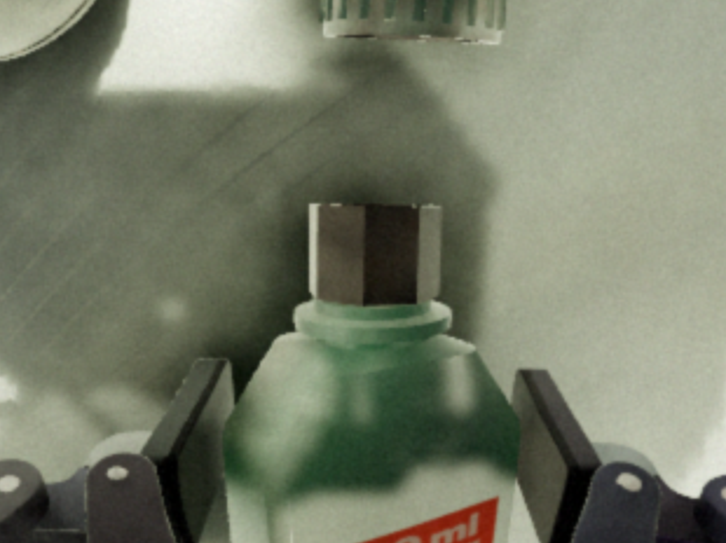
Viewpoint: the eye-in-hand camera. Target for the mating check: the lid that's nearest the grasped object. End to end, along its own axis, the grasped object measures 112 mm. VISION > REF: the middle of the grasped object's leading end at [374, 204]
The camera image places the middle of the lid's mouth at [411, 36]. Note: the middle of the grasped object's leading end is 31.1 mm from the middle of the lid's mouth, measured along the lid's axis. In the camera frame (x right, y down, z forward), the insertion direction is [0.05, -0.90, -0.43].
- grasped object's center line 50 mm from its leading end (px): [369, 452]
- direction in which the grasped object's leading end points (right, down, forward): [0.03, -0.98, -0.20]
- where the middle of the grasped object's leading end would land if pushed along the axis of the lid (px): [381, 36]
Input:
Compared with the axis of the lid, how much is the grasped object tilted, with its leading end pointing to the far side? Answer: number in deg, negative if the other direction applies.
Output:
14
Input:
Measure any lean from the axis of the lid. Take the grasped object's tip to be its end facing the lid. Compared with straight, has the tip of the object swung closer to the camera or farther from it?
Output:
farther
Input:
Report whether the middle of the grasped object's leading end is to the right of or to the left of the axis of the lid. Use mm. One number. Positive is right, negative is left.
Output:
-5.1
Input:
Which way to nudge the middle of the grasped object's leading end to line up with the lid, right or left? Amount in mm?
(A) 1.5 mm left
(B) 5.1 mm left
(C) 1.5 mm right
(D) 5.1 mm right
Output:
D
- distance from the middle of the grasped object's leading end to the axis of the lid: 5.5 mm
